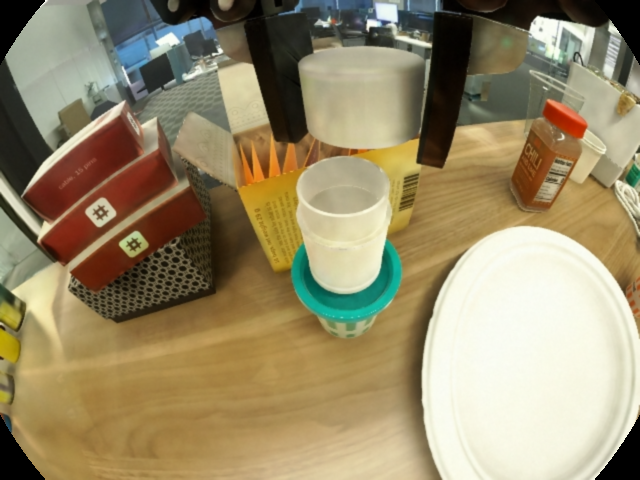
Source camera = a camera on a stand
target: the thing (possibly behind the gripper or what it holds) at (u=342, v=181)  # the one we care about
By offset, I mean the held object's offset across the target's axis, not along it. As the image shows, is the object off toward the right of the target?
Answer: Yes
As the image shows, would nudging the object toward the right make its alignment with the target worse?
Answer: Yes
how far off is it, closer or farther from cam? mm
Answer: farther, 6.2 mm
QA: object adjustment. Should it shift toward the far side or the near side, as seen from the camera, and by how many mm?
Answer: Near side, 6.2 mm
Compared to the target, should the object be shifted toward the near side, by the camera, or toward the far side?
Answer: Toward the near side, 6.2 mm.
